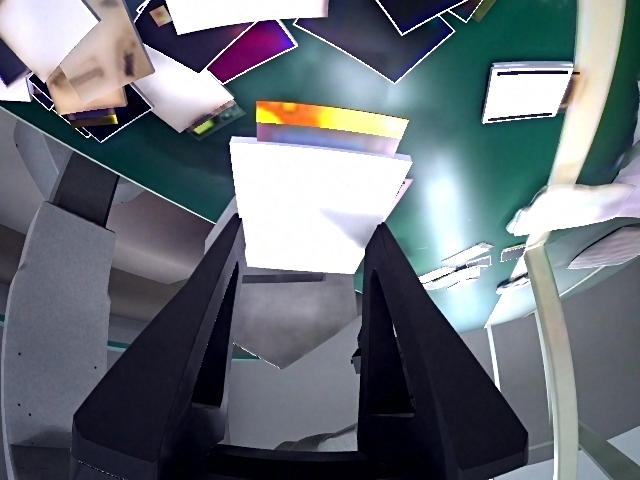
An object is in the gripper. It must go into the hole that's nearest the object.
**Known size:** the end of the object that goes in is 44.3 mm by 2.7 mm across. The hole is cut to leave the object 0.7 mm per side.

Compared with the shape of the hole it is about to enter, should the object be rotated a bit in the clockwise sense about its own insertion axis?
No
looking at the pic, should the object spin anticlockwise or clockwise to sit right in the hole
anticlockwise
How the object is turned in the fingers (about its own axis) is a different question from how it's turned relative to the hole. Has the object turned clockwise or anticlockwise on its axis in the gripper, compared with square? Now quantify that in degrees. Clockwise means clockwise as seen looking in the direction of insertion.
1° anticlockwise
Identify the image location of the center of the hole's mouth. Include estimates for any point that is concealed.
[278, 278]
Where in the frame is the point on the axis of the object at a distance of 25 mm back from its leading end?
[307, 235]
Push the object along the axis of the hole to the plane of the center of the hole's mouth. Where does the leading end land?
[298, 282]
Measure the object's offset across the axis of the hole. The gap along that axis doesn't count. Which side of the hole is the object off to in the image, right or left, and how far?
Right, 9 mm
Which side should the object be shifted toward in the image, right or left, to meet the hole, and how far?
Left, 9 mm
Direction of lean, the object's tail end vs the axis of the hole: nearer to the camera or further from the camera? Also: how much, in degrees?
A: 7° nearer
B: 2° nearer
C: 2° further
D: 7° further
D
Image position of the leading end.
[301, 268]
